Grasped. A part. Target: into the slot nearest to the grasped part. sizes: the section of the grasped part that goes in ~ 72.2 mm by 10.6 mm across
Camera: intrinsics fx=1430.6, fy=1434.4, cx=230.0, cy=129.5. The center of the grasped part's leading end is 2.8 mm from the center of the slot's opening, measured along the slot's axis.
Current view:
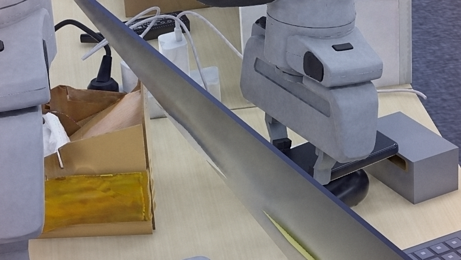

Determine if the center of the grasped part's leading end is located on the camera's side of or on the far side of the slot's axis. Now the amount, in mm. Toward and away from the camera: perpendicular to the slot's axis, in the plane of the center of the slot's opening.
Camera's side, 8.4 mm
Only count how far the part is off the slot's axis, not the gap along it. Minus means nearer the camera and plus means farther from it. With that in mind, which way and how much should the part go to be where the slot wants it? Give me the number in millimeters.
+8.4 mm
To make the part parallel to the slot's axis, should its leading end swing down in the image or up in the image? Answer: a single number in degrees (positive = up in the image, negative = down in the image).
-4
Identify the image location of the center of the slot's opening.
(385, 152)
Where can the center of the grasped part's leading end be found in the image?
(382, 135)
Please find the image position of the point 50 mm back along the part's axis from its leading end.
(343, 151)
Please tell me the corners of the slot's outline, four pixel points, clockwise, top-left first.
(366, 135), (405, 160), (405, 171), (366, 145)
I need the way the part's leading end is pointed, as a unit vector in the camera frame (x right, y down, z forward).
[0.86, -0.33, 0.40]
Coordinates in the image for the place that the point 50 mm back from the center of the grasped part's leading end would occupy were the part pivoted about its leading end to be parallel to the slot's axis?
(342, 148)
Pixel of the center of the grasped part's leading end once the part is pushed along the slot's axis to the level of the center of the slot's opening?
(384, 135)
